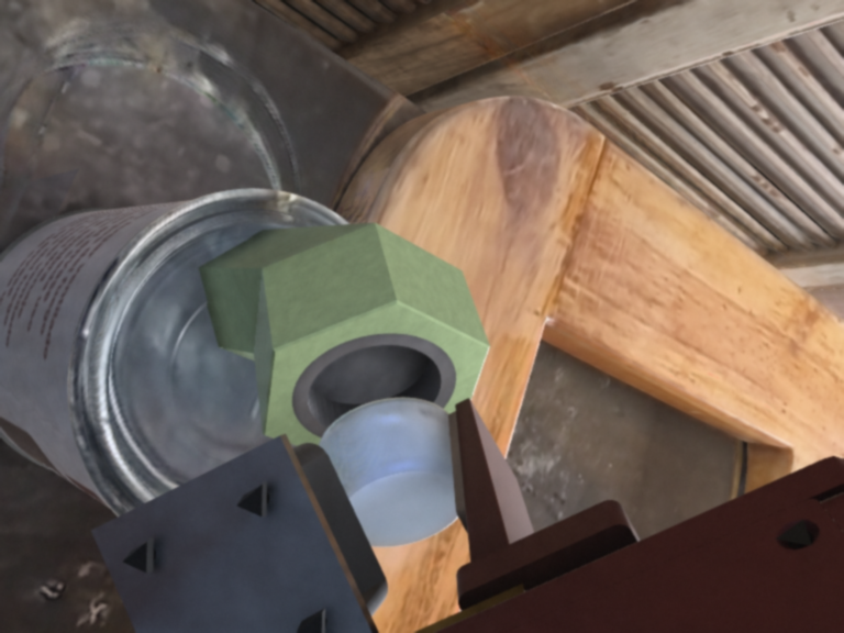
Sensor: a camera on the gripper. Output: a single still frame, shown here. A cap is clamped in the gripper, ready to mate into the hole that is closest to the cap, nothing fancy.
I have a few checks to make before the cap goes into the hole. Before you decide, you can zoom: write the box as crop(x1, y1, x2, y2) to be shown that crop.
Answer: crop(230, 260, 530, 560)
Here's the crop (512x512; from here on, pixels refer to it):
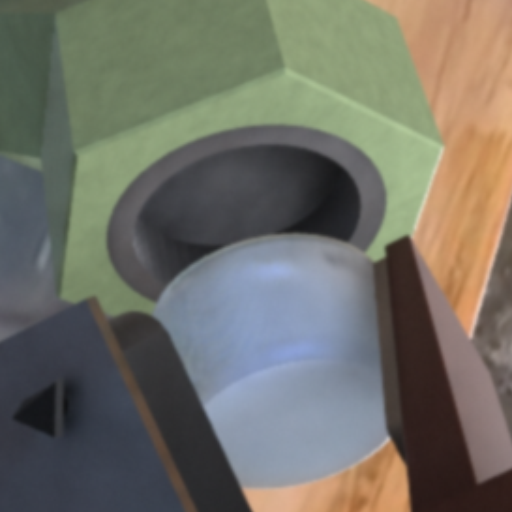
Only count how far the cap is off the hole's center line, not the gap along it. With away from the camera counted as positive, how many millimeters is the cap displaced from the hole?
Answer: -5.4 mm
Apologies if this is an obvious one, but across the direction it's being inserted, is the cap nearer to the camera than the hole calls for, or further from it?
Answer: nearer
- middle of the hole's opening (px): (248, 225)
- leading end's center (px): (269, 314)
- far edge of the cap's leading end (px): (285, 381)
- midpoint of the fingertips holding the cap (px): (305, 379)
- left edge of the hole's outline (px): (135, 252)
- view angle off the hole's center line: 50°
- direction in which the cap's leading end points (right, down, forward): [-0.21, -0.68, 0.70]
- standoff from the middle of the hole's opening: 19.9 mm
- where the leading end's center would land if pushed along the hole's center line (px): (243, 200)
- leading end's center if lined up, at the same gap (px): (275, 338)
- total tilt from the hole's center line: 1°
